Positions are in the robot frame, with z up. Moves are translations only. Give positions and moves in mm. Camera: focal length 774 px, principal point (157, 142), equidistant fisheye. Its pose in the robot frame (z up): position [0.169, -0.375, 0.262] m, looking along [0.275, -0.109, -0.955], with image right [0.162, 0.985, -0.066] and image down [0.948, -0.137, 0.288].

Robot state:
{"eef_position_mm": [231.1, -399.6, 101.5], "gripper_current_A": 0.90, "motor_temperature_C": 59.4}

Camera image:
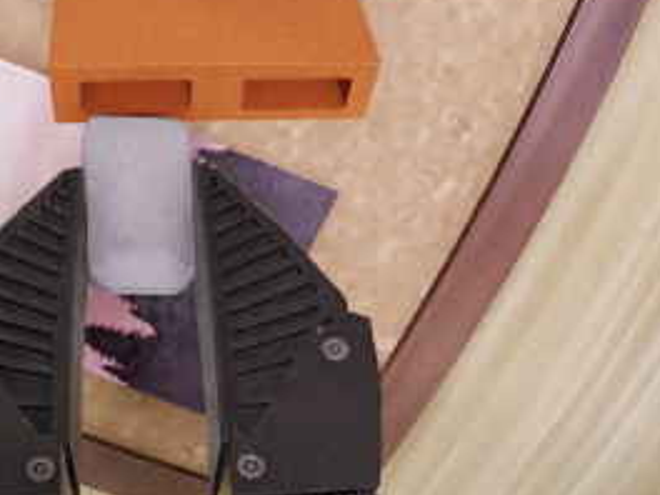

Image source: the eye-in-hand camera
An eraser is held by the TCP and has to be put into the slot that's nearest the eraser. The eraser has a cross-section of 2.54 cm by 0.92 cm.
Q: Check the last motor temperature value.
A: 59.4 C
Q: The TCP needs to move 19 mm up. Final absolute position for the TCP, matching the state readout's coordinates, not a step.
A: [231.1, -399.6, 120.5]
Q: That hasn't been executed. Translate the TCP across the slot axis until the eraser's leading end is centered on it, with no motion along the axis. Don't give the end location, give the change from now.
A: [-5.0, 1.5, 3.2]
